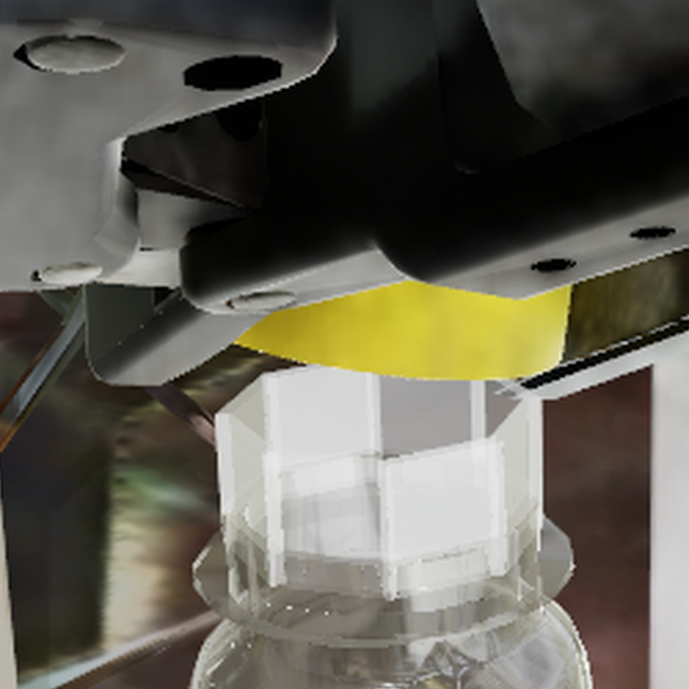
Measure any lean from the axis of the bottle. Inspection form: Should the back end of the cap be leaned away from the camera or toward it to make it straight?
The back end should be leaned 6° toward the camera.
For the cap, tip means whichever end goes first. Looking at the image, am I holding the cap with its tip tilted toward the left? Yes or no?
Yes
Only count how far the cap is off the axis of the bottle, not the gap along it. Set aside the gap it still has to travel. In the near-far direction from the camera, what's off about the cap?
It's too far from the camera.
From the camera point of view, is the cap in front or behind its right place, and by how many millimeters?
Behind, 5.9 mm
